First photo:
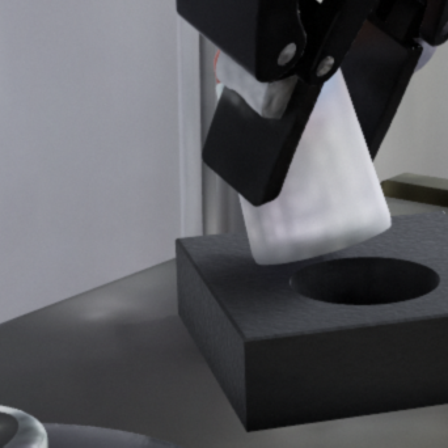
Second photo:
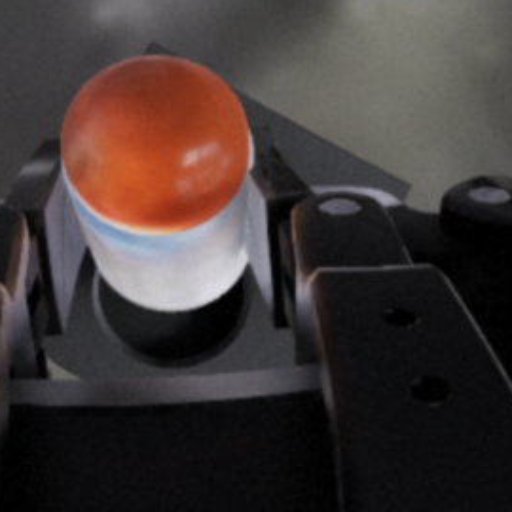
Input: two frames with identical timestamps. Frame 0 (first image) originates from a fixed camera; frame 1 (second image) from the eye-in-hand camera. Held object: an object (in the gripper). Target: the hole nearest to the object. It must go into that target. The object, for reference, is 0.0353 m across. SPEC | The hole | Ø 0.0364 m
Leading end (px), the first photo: [324, 244]
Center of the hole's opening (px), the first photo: [364, 279]
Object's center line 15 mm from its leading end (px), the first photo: [307, 186]
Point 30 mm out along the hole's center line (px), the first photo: [362, 159]
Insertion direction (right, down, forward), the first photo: [0.02, 0.98, 0.18]
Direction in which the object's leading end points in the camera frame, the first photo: [0.27, 0.96, 0.04]
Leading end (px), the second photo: [171, 237]
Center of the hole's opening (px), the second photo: [171, 293]
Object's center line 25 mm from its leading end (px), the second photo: [164, 196]
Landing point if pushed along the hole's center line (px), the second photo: [171, 238]
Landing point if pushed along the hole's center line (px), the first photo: [324, 269]

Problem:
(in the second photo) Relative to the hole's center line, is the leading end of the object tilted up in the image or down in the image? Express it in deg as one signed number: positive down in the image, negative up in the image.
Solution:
16

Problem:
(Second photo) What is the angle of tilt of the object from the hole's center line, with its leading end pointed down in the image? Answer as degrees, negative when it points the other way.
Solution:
16

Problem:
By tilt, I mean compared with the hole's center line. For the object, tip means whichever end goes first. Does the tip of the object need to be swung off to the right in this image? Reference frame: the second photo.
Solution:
No.

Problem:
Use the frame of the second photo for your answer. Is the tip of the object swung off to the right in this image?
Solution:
Yes.

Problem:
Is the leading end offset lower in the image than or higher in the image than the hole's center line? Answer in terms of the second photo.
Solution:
Higher

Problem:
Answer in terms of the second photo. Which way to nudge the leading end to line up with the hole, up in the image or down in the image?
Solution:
Down
